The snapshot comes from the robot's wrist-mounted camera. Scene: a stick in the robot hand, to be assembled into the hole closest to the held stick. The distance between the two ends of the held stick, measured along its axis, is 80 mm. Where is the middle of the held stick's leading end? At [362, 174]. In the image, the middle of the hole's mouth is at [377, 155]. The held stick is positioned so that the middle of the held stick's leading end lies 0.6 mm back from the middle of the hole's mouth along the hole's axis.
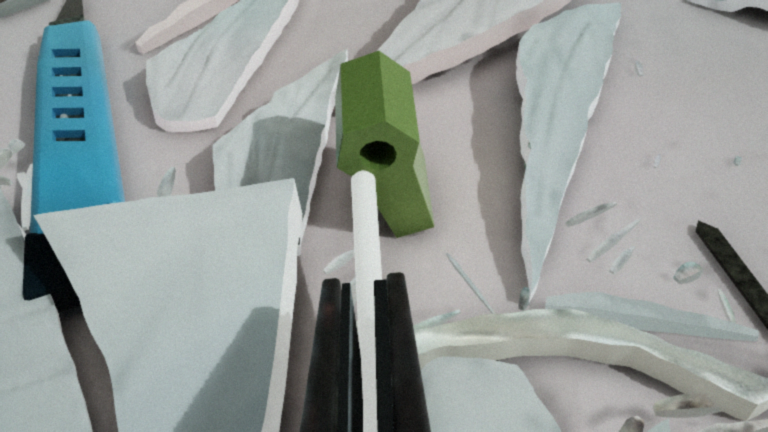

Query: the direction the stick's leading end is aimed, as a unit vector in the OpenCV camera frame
[-0.06, -0.84, 0.53]
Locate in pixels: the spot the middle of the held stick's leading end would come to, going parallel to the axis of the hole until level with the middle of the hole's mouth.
[362, 173]
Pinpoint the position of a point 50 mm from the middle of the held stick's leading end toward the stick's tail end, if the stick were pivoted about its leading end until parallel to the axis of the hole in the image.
[370, 310]
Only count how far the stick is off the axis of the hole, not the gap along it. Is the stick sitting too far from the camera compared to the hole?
Yes
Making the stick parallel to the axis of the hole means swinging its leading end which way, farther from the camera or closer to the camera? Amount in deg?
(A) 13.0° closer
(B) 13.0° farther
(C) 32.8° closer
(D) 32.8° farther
B
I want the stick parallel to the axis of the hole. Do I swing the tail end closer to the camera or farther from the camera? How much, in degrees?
closer, 13.0°
